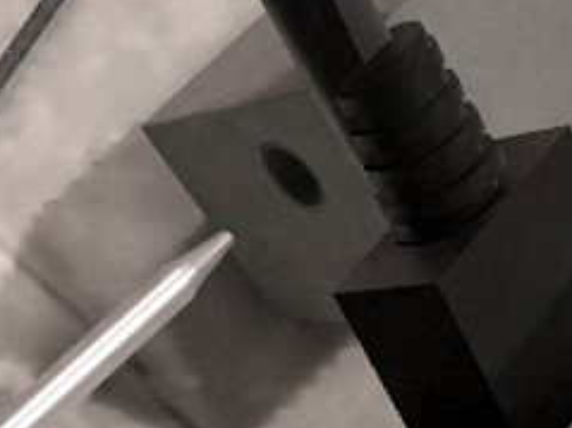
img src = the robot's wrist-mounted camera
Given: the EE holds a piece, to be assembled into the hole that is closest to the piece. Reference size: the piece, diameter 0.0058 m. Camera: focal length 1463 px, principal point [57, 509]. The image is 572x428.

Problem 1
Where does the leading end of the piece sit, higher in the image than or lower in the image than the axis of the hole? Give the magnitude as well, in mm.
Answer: 0 mm
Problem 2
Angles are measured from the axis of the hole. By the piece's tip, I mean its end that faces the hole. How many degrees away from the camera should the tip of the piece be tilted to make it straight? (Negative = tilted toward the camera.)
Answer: -7.4°
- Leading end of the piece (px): [227, 237]
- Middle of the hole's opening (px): [293, 177]
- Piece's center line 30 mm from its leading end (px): [67, 382]
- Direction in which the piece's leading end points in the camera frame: [0.70, -0.66, 0.27]
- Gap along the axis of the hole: 12 mm
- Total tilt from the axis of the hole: 7.5°
